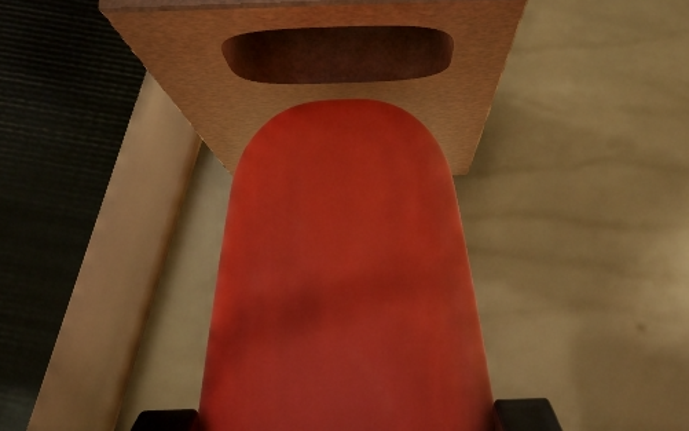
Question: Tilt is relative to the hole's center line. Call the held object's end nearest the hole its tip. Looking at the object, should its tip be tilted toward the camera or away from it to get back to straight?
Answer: toward
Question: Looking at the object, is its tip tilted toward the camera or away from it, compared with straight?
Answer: away
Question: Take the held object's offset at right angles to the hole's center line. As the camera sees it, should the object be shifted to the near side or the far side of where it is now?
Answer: the near side
